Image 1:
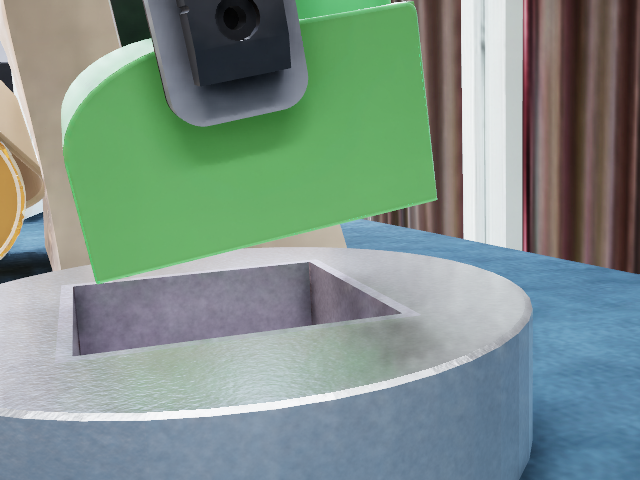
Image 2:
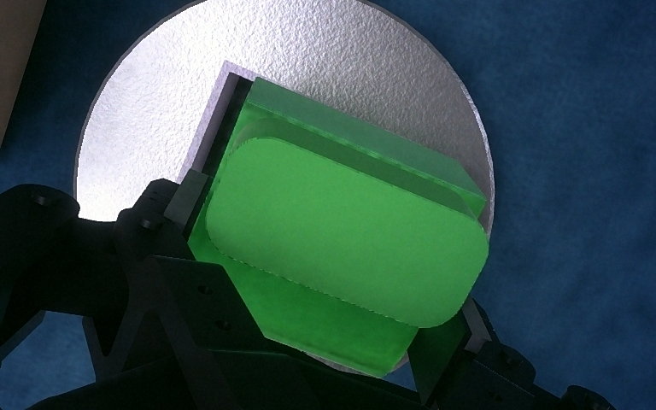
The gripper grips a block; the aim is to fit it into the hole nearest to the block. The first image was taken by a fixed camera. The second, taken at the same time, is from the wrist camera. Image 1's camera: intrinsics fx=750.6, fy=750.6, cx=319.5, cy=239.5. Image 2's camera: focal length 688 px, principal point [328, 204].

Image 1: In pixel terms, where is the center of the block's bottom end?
[238, 204]
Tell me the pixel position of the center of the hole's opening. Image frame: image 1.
[218, 298]
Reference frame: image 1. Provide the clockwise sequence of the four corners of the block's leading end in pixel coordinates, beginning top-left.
[83, 207], [327, 153], [438, 200], [96, 285]
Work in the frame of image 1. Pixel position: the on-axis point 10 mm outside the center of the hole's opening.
[215, 255]
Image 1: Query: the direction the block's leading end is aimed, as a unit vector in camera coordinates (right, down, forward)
[0.15, 0.94, 0.30]
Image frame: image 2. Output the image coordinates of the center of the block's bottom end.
[316, 214]
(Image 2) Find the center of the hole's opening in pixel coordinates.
[282, 201]
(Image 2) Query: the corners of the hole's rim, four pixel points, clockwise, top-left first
[229, 71], [411, 150], [333, 324], [157, 250]
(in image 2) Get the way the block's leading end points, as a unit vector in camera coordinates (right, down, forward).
[-0.03, -0.33, 0.95]
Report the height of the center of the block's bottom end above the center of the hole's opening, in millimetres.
22 mm
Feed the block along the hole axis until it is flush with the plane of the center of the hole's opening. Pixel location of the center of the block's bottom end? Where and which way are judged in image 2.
[318, 203]
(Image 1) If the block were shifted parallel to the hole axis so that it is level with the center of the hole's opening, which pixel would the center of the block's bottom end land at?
[245, 307]
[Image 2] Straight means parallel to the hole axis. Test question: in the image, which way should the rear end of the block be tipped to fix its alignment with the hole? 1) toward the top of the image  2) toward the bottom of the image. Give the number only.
1
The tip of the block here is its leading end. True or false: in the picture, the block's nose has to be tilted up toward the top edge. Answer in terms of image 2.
False
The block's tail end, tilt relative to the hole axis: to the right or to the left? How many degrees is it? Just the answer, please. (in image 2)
Right, 2 degrees
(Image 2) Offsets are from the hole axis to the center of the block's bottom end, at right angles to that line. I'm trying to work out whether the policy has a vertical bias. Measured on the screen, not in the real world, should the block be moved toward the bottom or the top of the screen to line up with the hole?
Top
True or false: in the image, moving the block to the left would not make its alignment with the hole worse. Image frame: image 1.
True
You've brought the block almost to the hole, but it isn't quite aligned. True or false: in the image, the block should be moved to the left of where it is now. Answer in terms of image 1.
True
